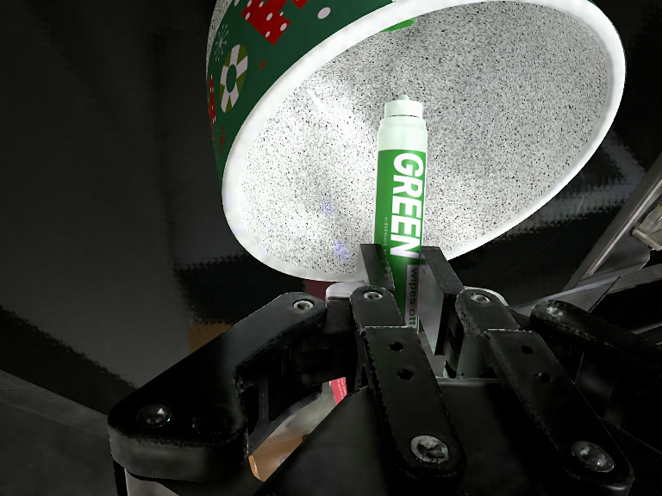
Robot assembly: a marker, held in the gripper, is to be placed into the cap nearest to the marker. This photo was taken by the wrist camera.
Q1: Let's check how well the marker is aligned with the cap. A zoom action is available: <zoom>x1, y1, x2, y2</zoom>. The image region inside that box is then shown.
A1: <zoom>240, 0, 550, 310</zoom>
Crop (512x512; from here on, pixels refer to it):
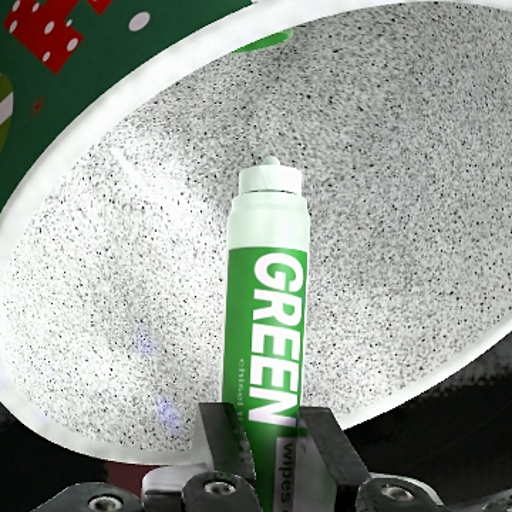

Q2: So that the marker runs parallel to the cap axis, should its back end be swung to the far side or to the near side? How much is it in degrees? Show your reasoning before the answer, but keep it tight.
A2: If it were straight, the marker would be seen about 86° from end-on
It's seen about 74° from end-on
Its back end leans 86 - 74 = 12° to the near side, so its leading end points to the far side
Answer: 12° to the far side

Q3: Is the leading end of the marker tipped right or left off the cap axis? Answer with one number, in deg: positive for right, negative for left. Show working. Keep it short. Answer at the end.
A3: Leading end at (271, 156)
50 mm back along its center line: (260, 387)
If it were straight, that would be at (300, 381)
The difference has a component of 39.6 px left
At about 4.54 px/mm, that's 39.6 / 4.54 = 8.7 mm
Its back end leans asin(8.7 / 50) = 10° that way, so its leading end points right
Answer: 10

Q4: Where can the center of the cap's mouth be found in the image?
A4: (254, 43)

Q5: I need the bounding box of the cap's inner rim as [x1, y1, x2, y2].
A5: [220, 32, 289, 52]

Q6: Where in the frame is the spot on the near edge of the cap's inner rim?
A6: (253, 35)

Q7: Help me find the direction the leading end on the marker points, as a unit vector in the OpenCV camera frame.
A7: [0.04, -1.00, -0.03]

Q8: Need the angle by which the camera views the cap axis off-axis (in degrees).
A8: 79

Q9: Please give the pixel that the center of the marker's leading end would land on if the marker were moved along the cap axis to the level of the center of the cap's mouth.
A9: (256, 42)
